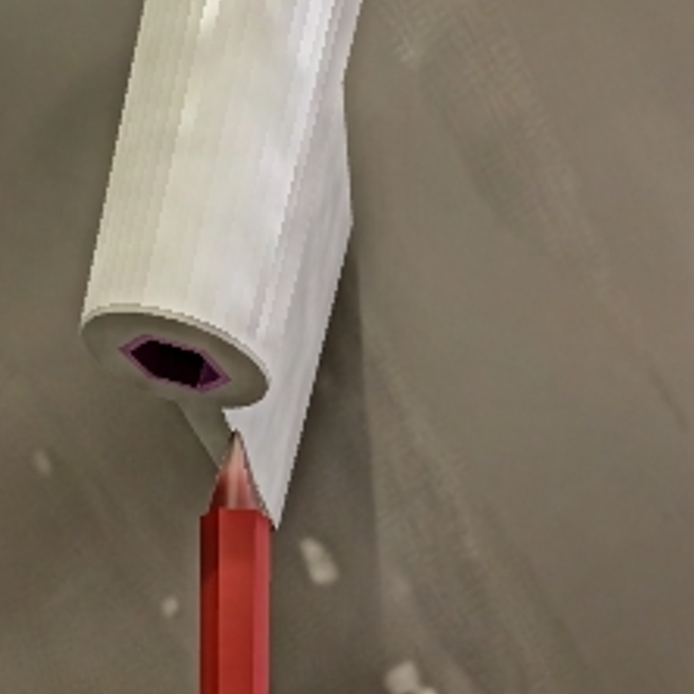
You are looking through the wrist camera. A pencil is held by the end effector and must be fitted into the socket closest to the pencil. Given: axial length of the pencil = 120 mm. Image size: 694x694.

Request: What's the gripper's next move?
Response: Tilt the pencil's rear end 13° left and 3° farther from the camera, pivoting on its leading end. Shift the pencil 8.3 mm left and 5.8 mm closer to the camera. Then push it straight in.
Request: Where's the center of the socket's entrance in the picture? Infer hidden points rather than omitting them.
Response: (175, 364)
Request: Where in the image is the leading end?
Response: (236, 429)
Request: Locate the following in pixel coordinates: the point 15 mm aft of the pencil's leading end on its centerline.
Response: (234, 560)
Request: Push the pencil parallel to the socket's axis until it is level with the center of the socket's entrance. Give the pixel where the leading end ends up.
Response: (241, 406)
